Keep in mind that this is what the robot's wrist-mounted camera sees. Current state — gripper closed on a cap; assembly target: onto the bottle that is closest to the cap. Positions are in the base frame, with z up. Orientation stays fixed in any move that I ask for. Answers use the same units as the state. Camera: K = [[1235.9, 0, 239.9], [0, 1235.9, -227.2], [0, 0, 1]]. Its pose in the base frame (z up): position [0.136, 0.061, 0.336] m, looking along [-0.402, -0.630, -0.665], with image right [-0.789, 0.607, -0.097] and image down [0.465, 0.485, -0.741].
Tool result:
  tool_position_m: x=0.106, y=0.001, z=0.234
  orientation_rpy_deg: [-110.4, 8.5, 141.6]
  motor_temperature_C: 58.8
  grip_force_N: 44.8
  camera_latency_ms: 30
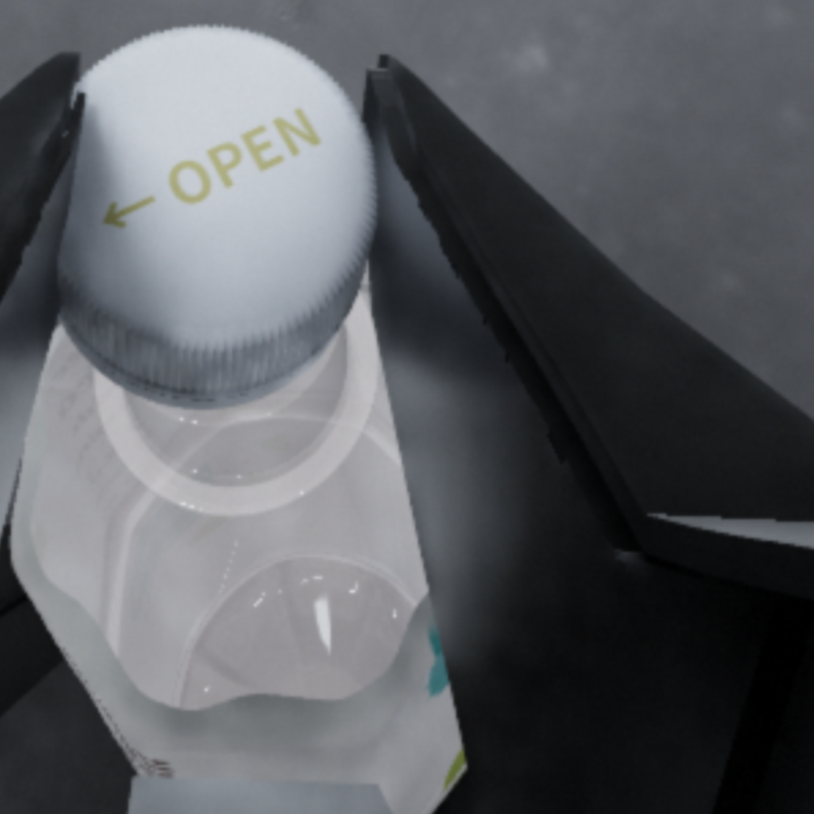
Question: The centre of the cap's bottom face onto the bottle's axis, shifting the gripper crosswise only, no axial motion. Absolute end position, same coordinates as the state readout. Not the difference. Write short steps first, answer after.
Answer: Now at x=0.106, y=0.001, z=0.234
Move by x=-0.001, y=0.000, z=0.000
x: 0.106 - 0.001 = 0.105
y: 0.001 + 0.000 = 0.001
z: 0.234 + 0.000 = 0.234
Final answer: x=0.105, y=0.001, z=0.234
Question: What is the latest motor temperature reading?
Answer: 58.8 C
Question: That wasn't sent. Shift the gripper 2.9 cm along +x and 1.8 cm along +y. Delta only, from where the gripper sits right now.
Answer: x=0.029, y=0.018, z=0.000
